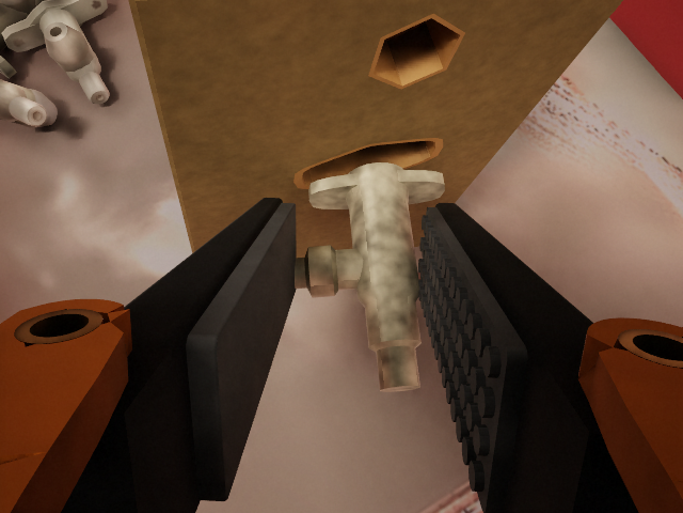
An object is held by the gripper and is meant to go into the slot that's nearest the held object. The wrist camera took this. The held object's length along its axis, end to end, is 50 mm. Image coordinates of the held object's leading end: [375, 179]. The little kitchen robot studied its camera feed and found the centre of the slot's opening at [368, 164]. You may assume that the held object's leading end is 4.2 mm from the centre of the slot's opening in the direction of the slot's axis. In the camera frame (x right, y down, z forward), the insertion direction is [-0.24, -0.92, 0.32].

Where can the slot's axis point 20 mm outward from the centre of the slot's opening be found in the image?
[391, 238]

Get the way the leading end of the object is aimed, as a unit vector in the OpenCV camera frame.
[-0.08, -0.92, 0.37]

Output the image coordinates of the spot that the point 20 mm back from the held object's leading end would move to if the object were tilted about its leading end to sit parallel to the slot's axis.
[398, 255]

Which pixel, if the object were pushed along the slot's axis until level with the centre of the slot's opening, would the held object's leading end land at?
[370, 164]

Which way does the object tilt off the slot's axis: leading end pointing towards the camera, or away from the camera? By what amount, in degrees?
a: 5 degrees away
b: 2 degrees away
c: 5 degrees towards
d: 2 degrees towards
a

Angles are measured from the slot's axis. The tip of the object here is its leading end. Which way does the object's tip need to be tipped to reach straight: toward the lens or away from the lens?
Toward the lens, by 5°.

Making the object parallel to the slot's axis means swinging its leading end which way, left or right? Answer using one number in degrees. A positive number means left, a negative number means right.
9

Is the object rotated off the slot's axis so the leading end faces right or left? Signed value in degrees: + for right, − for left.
9

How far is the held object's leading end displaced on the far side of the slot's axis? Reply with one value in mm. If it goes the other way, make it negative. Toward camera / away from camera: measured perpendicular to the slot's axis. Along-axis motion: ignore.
0.5

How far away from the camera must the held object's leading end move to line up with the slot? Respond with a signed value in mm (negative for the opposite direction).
-0.5

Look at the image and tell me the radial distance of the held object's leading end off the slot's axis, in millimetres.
0.6
